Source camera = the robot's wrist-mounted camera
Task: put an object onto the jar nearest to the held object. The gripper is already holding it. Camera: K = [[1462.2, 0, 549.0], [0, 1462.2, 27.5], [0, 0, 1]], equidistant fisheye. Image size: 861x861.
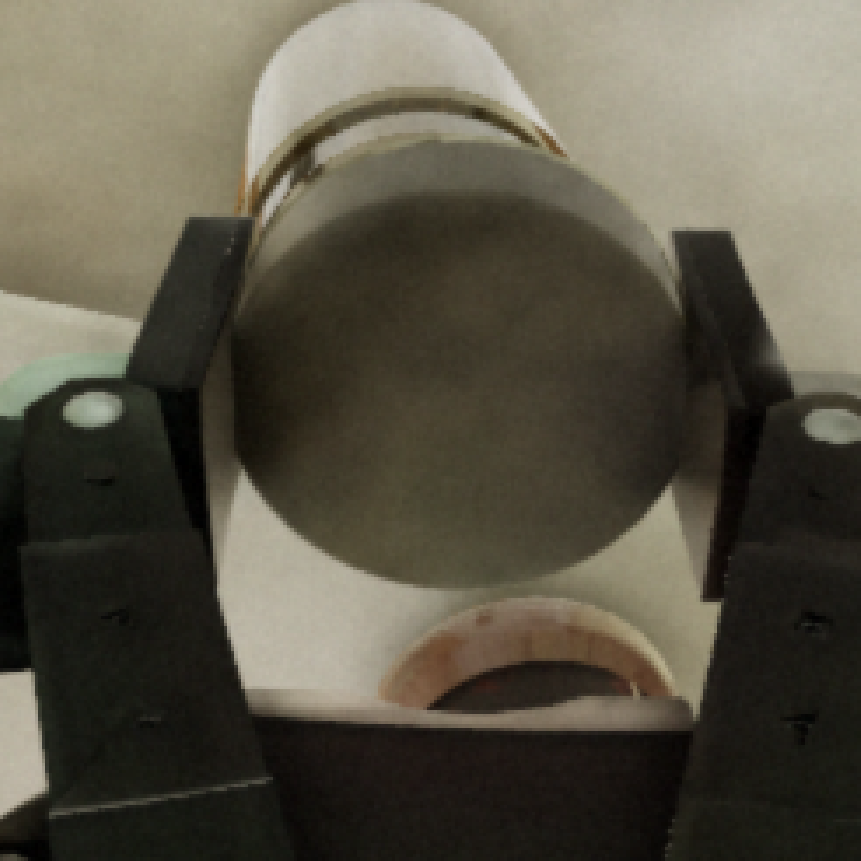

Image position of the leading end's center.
(460, 340)
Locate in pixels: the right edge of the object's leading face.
(680, 296)
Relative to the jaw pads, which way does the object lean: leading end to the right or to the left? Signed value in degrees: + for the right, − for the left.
0
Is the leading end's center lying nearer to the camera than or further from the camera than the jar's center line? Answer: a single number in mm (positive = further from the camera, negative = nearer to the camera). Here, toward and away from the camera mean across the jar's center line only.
1
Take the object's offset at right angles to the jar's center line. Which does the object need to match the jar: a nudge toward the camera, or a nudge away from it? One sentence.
It needs a nudge toward the camera.
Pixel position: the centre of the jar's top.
(428, 310)
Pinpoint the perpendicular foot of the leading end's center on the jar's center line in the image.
(435, 339)
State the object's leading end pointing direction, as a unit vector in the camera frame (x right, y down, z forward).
[-0.05, -0.30, 0.95]
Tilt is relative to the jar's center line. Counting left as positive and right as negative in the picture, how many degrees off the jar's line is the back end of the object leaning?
8°
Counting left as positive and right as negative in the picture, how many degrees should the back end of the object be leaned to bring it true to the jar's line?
-8°
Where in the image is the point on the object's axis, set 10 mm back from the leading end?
(460, 391)
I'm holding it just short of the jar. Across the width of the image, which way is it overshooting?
To the right.
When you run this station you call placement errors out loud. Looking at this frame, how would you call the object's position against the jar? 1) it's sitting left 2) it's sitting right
2
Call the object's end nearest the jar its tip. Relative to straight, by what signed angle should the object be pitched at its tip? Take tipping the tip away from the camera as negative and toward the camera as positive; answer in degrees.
-6°
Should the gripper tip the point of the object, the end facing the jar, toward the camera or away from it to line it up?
Away from it
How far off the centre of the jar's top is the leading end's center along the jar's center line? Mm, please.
8 mm
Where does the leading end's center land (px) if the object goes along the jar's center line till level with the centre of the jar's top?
(452, 311)
